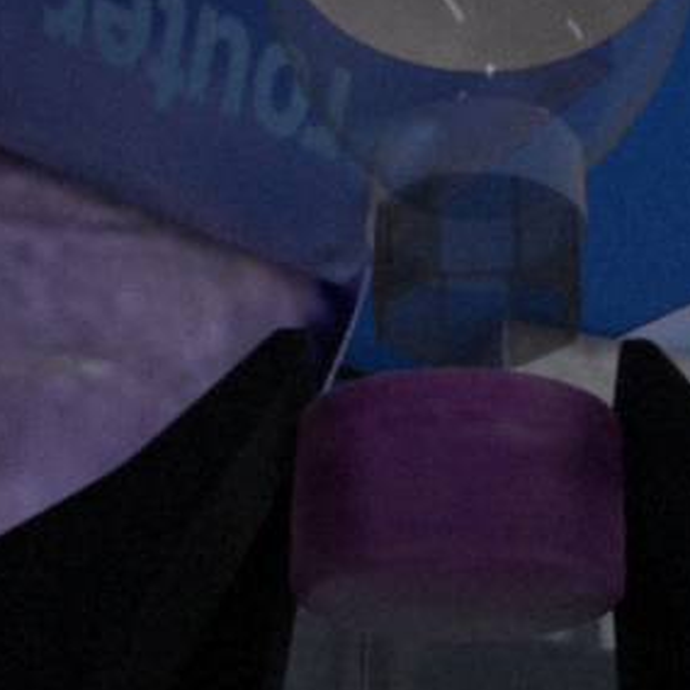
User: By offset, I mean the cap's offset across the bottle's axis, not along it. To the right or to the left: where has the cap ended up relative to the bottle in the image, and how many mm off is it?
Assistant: To the left, 1.6 mm

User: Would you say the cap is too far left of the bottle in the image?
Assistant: Yes

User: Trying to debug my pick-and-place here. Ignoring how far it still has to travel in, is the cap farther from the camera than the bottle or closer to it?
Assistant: Closer

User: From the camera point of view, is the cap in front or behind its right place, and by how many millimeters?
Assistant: In front, 14.7 mm

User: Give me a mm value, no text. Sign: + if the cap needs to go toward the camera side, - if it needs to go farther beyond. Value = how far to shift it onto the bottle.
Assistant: -14.7
